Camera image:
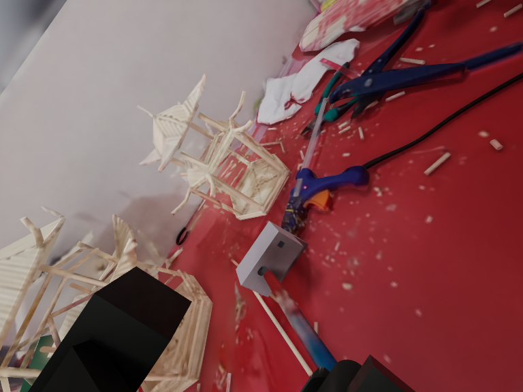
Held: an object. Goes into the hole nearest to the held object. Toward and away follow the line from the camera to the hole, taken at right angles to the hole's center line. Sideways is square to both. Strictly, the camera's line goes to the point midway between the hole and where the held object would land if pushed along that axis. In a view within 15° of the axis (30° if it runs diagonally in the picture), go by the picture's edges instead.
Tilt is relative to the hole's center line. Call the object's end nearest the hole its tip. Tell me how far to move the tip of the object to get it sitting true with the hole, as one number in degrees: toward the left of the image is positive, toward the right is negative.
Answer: -4°

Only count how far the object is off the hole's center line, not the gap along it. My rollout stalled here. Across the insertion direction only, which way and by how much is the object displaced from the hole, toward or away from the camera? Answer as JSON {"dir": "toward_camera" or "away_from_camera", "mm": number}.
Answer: {"dir": "away_from_camera", "mm": 3.9}

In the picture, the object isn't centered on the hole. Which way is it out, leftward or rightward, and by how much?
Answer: Rightward, 2.8 mm

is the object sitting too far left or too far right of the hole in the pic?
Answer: too far right

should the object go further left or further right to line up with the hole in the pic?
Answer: further left

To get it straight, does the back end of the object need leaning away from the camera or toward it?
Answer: Toward the camera
